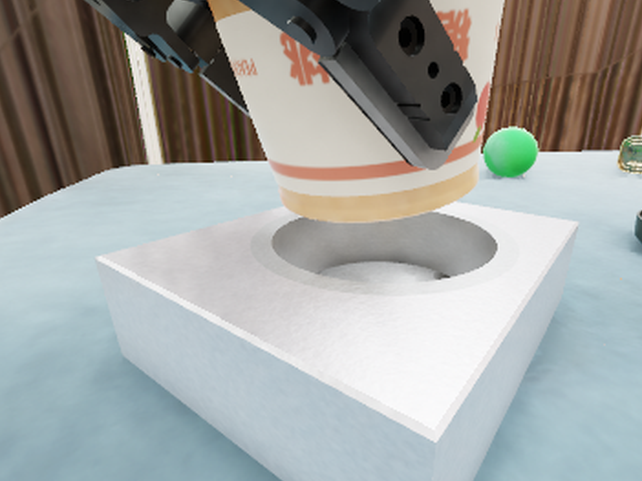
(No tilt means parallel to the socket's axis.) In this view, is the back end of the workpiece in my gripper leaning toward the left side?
Yes

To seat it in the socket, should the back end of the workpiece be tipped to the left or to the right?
right

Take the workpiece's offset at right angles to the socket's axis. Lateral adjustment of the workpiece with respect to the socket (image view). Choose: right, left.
Right

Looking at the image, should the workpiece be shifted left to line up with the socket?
No

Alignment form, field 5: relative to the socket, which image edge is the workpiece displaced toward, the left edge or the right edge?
Left edge

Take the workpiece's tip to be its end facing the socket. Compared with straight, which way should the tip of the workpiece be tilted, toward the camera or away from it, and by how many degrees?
Toward the camera, 7°

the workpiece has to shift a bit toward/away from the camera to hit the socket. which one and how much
toward, 5.0 mm
